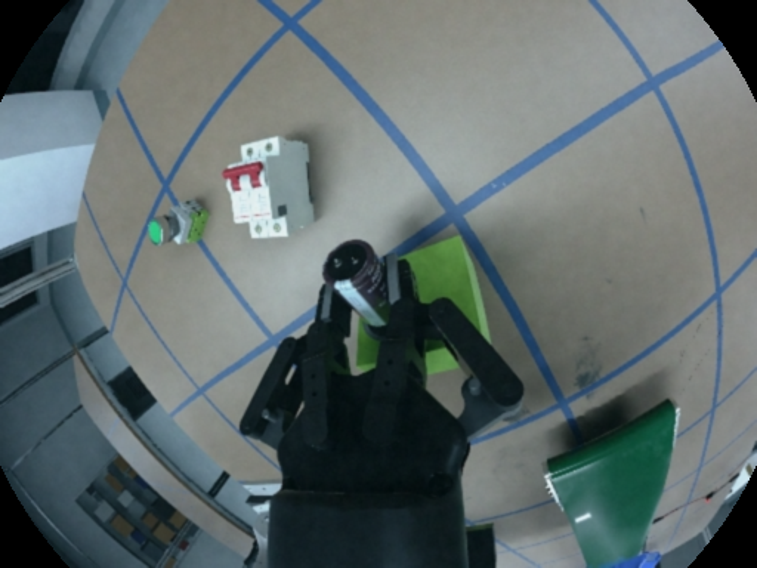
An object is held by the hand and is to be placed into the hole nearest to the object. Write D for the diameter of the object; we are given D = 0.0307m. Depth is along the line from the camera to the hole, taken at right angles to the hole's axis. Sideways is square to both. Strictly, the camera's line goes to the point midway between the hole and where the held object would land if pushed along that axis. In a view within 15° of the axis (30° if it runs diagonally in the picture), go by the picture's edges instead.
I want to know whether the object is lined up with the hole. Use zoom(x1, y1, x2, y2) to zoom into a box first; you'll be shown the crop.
zoom(310, 240, 470, 400)
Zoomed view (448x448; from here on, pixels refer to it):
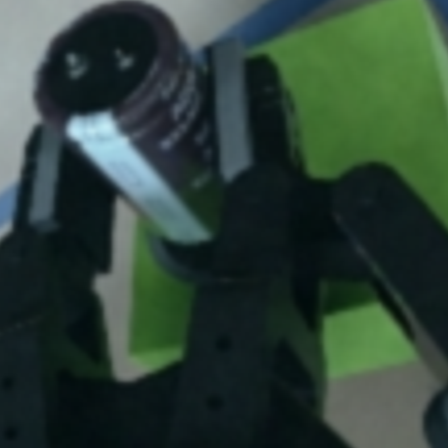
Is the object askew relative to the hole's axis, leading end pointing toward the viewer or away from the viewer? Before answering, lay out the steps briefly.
If it were straight, the object would be seen about 44° from end-on
It's seen about 35° from end-on
Its back end leans 44 - 35 = 9° toward the viewer, so its leading end points away from the viewer
Answer: Away
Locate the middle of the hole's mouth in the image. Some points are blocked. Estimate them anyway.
[220, 203]
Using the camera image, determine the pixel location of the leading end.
[199, 184]
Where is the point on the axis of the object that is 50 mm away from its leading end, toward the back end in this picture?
[101, 62]
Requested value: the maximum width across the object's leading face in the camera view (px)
131 px
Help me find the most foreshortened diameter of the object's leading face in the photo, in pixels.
106 px
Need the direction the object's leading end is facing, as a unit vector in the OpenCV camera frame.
[0.37, 0.51, 0.78]
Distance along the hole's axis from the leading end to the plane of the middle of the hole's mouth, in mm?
9.9 mm
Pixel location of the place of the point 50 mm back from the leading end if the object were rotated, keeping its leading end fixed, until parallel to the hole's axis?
[69, 59]
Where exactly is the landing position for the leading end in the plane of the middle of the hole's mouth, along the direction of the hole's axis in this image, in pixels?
[219, 203]
